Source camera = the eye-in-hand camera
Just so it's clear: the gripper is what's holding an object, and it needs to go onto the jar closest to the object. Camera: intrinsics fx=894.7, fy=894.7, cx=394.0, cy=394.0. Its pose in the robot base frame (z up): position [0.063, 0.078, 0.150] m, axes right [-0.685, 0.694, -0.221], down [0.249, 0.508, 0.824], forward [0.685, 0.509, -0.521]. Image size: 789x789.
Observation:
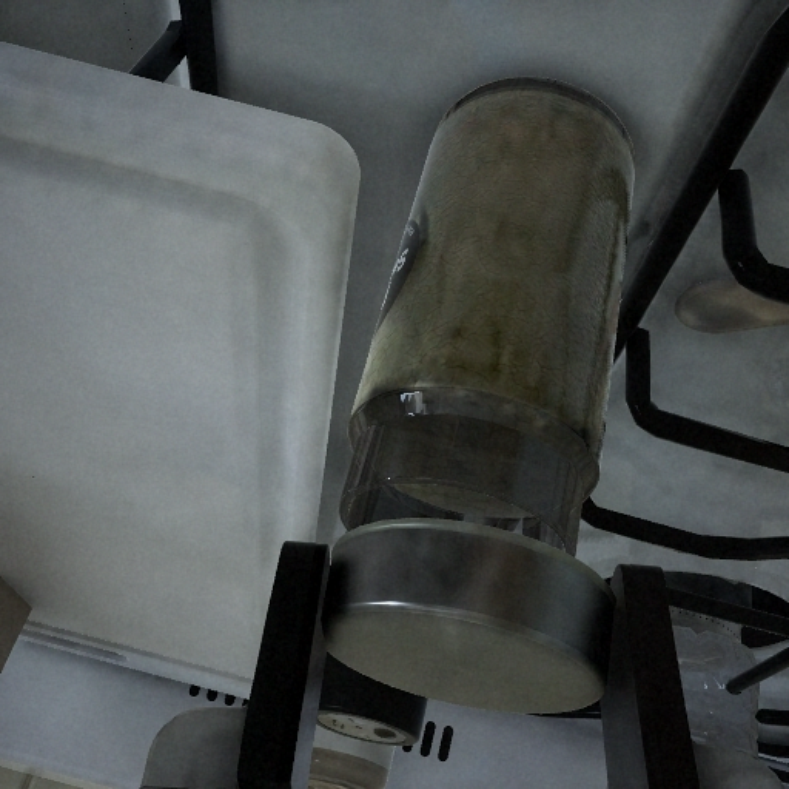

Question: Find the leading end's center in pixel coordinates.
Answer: [471, 582]

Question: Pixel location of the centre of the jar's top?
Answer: [453, 538]

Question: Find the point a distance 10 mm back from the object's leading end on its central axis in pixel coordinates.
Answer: [460, 643]

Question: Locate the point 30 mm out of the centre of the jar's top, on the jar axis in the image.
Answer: [414, 728]

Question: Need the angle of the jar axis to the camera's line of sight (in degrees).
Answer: 67°

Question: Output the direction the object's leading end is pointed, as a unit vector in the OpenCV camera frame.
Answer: [0.21, -0.82, 0.53]

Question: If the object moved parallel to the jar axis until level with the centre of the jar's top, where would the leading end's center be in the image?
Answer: [477, 550]

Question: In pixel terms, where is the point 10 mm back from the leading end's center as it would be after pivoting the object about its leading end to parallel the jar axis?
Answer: [459, 643]

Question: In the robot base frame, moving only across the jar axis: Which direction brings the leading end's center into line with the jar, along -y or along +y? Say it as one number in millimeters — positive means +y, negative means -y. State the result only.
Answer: -4.9

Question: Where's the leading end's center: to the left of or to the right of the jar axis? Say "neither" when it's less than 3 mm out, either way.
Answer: right

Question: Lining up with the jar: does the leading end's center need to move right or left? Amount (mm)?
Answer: left, 4.1 mm

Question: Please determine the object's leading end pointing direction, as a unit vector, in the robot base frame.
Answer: [0.01, 0.00, -1.00]

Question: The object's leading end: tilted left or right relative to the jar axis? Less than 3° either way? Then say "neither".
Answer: neither

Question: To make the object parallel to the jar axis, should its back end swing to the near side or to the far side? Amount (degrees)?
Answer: far side, 1°

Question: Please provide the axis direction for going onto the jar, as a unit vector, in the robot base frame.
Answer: [0.00, 0.00, -1.00]

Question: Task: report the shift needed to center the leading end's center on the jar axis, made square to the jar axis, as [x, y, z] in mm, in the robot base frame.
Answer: [0.8, -4.9, 0.0]

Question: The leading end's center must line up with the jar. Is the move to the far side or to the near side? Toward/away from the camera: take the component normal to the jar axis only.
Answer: near side

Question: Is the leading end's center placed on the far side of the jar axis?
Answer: yes

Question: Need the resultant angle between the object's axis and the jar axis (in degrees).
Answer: 1°
